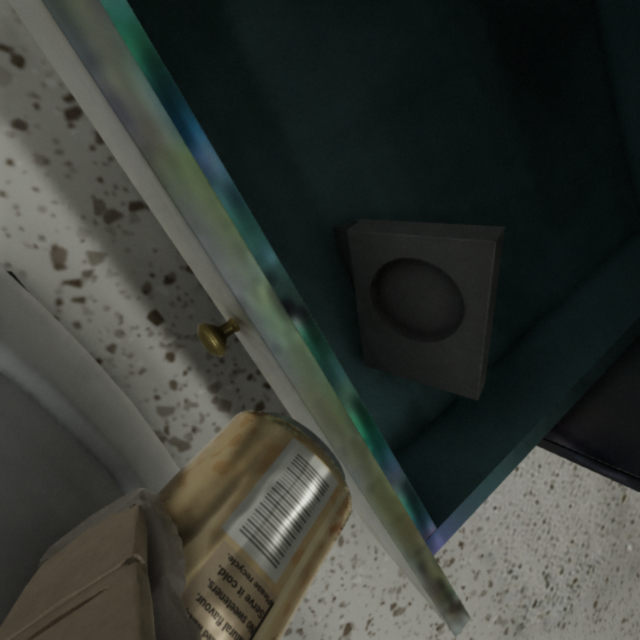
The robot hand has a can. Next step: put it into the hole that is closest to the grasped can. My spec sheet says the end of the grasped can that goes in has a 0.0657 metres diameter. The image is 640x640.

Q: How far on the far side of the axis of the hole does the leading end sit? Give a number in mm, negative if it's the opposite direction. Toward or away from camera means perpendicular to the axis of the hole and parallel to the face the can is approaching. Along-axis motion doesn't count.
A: -4

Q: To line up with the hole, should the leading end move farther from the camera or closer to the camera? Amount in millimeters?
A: farther, 4 mm

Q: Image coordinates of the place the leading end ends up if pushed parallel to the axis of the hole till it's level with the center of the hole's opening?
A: (415, 298)

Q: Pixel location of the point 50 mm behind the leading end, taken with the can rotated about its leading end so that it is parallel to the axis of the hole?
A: (221, 555)

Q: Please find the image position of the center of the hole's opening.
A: (414, 302)

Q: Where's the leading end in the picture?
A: (300, 451)

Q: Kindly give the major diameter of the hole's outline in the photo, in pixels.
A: 100 px

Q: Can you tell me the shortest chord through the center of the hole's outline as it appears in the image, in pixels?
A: 78 px

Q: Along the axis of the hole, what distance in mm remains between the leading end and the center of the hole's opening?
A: 140 mm

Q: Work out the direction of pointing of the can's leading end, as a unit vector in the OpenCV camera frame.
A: [0.56, -0.54, 0.63]
